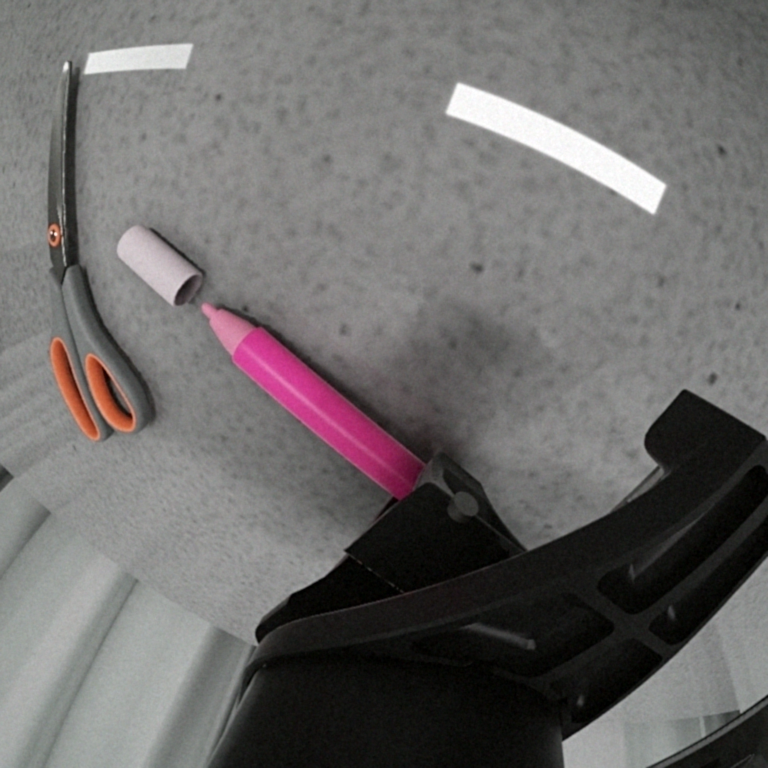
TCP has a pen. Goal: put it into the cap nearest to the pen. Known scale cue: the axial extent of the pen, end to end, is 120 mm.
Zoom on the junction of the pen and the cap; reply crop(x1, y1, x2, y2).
crop(140, 250, 260, 370)
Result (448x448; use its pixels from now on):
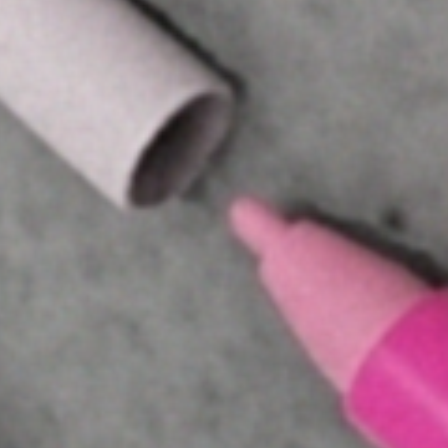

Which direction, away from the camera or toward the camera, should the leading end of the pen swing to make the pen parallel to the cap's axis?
Toward

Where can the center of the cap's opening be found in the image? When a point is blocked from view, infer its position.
(178, 150)

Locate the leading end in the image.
(239, 207)

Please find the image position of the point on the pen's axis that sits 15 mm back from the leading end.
(343, 301)

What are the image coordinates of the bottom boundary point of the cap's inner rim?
(133, 206)

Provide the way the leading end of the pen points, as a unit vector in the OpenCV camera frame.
[-0.77, -0.64, -0.05]

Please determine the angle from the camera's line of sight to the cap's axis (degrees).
66

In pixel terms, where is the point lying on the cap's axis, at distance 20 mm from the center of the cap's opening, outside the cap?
(319, 269)

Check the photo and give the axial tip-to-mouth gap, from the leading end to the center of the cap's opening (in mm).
10

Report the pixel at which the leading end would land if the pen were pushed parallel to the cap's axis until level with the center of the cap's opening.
(171, 149)

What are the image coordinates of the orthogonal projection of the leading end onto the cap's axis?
(246, 207)
